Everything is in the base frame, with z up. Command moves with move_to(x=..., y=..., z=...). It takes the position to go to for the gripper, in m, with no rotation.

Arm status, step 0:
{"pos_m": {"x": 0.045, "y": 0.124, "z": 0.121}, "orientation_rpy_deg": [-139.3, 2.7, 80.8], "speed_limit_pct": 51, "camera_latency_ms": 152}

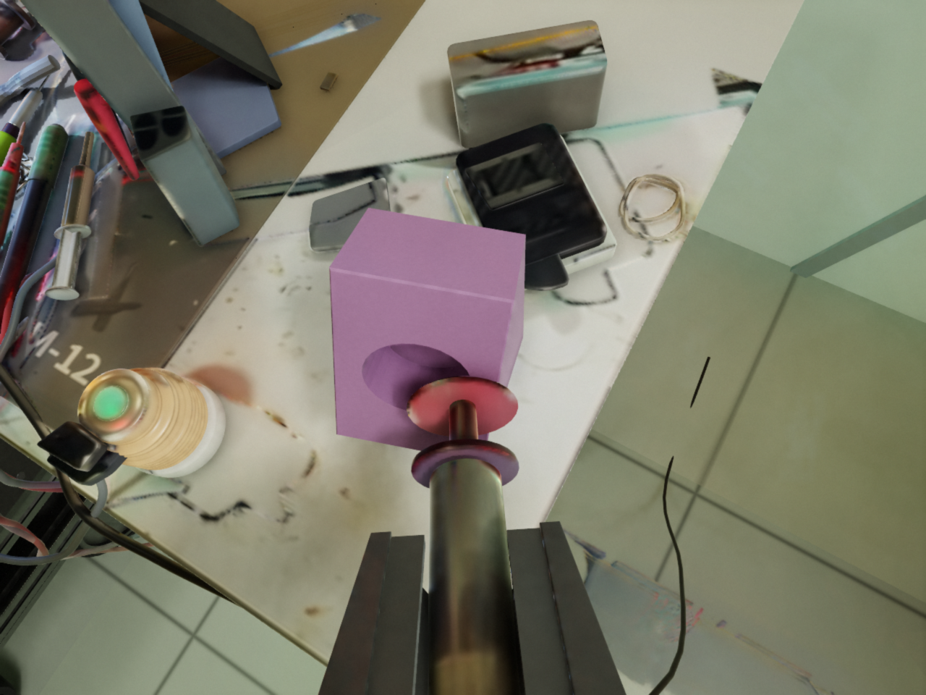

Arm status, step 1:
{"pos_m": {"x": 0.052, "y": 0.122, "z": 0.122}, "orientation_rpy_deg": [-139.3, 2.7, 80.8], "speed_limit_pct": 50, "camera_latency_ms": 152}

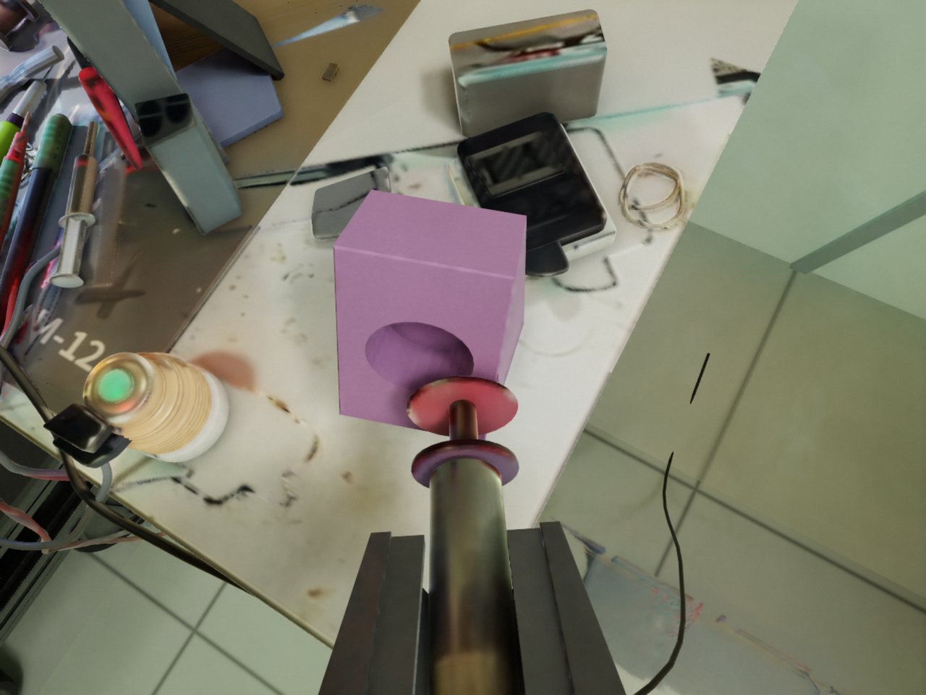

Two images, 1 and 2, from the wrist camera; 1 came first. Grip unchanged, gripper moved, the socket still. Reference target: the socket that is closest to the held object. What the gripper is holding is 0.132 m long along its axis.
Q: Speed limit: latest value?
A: 50%

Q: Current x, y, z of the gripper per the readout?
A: {"x": 0.052, "y": 0.122, "z": 0.122}

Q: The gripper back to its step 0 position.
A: move_to(x=0.045, y=0.124, z=0.121)
